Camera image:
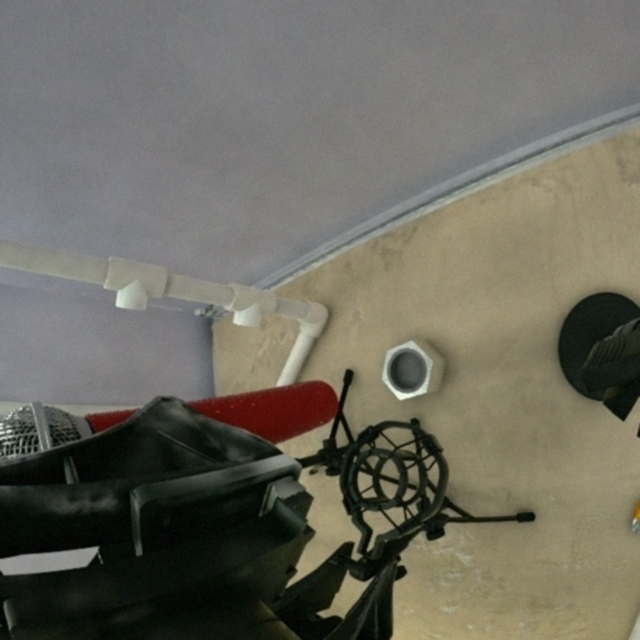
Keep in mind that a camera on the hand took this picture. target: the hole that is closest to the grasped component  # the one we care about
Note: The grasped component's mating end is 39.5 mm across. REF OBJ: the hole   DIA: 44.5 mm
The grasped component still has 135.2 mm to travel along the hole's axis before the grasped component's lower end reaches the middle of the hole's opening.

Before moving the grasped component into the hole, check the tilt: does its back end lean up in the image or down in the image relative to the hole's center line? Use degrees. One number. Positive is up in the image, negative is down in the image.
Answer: -5

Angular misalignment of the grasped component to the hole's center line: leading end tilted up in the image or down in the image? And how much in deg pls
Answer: 5 deg up

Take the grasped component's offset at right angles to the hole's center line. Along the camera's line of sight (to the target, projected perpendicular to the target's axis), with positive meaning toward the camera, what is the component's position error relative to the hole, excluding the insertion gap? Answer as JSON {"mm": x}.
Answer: {"mm": -12.0}

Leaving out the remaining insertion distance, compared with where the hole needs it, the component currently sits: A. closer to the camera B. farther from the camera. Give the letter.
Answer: B

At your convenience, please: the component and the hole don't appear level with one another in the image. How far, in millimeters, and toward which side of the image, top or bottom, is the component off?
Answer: Toward the bottom, 21.4 mm

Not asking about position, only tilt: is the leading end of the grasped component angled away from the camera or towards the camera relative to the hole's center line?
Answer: Away

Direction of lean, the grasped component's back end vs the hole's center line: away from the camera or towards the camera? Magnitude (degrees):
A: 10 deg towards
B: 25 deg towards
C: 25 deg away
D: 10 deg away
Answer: A

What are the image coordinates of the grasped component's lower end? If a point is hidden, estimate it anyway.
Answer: [319, 402]

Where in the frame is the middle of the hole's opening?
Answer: [406, 370]

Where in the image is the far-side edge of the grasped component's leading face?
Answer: [301, 403]

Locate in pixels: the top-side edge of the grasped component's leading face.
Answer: [316, 380]

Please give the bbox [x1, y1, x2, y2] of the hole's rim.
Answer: [390, 351, 423, 389]

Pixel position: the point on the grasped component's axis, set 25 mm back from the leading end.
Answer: [301, 407]

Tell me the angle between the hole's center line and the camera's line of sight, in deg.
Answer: 28

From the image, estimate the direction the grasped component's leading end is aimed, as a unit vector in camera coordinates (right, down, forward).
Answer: [0.54, 0.05, 0.84]

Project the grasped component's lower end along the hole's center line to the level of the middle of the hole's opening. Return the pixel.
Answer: [399, 390]

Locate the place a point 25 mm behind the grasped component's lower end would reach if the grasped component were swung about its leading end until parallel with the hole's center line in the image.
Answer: [297, 404]
